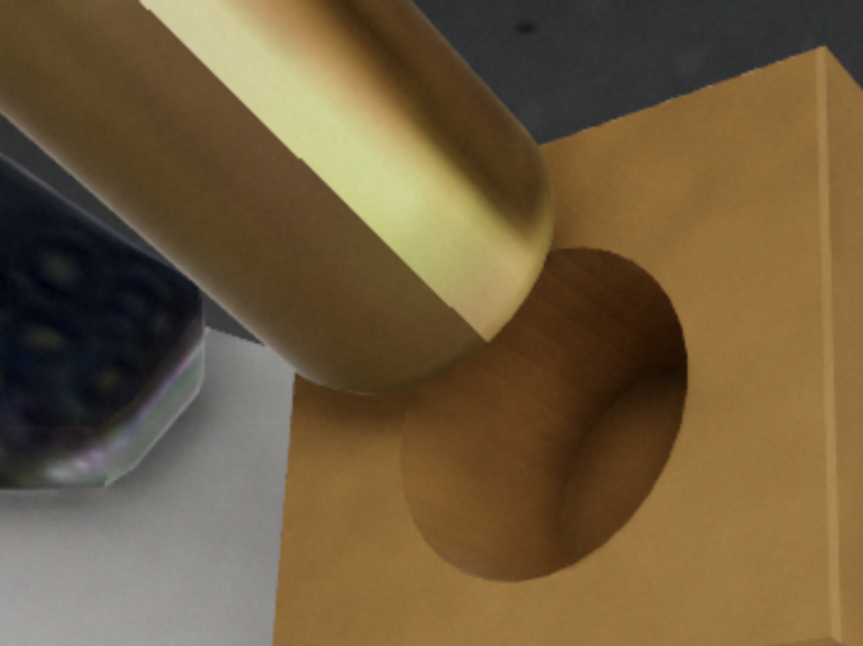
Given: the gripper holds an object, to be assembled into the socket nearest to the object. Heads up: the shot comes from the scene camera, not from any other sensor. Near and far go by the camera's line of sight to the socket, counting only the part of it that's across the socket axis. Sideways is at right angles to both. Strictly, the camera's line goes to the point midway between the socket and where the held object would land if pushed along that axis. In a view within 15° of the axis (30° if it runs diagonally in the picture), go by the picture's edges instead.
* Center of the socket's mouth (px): [536, 411]
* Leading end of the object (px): [421, 262]
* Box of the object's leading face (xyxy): [292, 132, 559, 399]
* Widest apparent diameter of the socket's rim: 355 px
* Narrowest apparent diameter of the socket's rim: 261 px
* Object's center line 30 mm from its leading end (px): [222, 59]
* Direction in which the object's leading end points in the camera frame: [0.43, 0.42, 0.80]
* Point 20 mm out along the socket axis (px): [399, 331]
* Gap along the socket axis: 5.5 mm
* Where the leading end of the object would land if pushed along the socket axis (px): [456, 284]

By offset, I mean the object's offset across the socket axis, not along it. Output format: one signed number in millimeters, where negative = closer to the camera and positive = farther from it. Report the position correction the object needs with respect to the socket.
-18.8

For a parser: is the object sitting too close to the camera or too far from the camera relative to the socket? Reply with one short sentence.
It is too far from the camera.

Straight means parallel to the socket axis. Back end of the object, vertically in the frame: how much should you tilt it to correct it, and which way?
10°, down

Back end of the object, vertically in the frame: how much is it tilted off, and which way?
10°, up

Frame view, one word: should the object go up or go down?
down

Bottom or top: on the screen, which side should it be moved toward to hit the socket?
bottom
